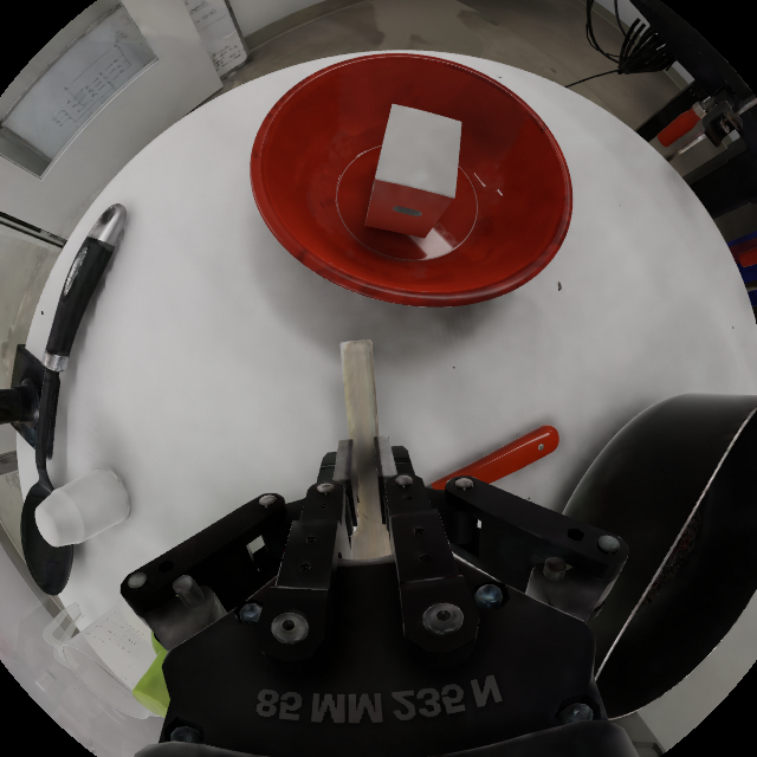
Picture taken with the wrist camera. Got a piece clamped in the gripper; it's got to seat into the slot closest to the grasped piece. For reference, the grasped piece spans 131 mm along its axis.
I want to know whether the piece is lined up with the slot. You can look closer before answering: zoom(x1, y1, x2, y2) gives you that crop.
zoom(140, 90, 580, 530)
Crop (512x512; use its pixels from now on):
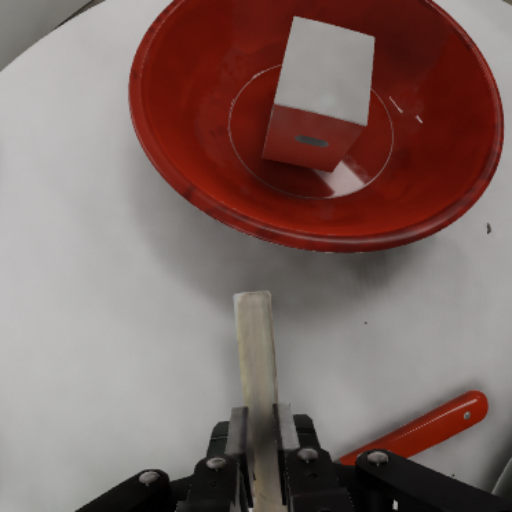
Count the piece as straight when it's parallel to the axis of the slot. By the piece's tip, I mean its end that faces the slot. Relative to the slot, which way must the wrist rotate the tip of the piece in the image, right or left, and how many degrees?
Right, 14 degrees
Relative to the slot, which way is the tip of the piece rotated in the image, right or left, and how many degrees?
Left, 14 degrees
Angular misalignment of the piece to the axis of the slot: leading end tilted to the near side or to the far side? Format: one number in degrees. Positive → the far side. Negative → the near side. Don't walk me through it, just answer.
-1
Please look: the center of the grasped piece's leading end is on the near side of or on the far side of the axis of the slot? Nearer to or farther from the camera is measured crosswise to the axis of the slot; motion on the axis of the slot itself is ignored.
Near side
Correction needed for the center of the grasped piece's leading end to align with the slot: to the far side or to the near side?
Far side
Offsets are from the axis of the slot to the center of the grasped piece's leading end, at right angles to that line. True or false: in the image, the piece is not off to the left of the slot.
False
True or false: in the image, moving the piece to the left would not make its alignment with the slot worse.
False
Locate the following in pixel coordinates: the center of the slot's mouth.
(311, 141)
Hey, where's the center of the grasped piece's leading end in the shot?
(251, 291)
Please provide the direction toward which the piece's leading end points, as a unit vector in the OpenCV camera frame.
[-0.09, -1.00, -0.04]
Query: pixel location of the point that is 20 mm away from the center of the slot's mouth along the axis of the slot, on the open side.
(304, 182)
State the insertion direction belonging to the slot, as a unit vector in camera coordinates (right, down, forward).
[0.16, -0.99, -0.02]
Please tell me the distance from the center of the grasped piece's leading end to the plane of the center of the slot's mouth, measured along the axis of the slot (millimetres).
69.9 mm
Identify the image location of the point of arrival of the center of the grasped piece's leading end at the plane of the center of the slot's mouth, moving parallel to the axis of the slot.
(282, 126)
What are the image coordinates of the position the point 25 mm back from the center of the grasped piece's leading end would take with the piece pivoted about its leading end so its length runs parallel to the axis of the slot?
(240, 358)
